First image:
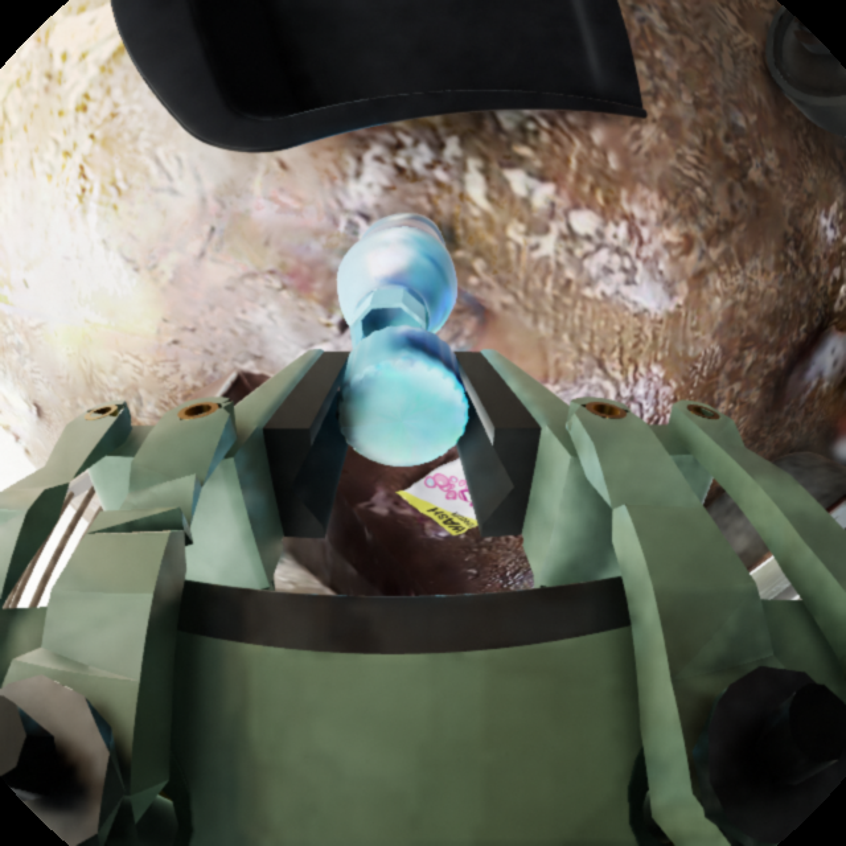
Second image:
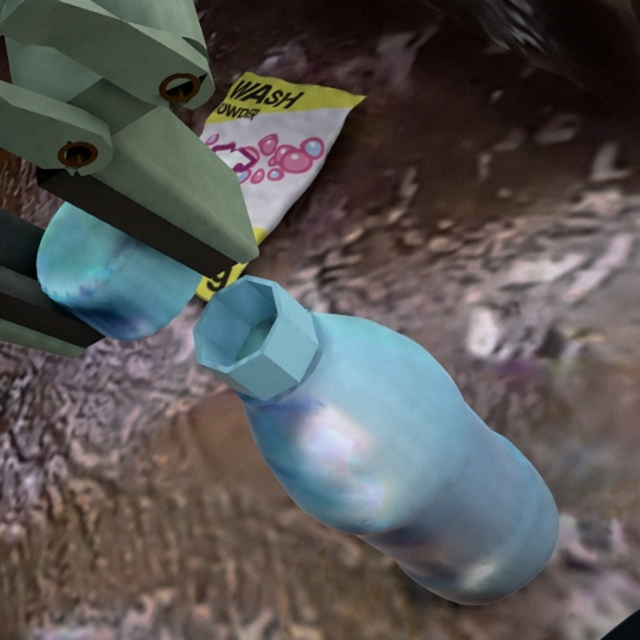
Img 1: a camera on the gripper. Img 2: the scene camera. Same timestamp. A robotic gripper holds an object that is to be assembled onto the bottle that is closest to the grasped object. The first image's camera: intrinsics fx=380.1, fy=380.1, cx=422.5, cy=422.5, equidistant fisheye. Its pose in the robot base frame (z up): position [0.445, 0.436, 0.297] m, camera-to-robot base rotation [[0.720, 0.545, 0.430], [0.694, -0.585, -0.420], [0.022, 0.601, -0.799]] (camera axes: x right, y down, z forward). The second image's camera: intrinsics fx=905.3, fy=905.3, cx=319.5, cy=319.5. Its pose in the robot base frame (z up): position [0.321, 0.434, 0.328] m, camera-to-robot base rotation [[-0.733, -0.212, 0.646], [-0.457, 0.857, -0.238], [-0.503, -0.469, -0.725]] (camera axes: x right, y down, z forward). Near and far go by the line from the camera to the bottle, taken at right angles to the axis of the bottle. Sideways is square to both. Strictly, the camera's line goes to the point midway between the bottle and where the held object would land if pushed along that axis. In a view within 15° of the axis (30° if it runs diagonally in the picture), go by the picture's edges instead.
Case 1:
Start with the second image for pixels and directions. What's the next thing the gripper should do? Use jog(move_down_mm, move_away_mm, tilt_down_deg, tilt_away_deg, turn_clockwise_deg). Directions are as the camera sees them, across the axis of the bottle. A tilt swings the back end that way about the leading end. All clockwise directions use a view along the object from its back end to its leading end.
jog(-4.2, -2.9, -1, -1, 0)
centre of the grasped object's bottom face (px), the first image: [402, 377]
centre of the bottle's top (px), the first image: [388, 339]
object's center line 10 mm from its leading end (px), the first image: [402, 398]
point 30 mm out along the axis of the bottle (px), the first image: [382, 386]
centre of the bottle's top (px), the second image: [236, 322]
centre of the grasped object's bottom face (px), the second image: [151, 277]
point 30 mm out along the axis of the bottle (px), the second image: [156, 256]
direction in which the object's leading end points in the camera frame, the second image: [0.52, 0.46, 0.72]
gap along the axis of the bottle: 25.3 mm
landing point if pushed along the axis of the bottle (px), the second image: [218, 331]
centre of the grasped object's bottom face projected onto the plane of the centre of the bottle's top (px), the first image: [404, 339]
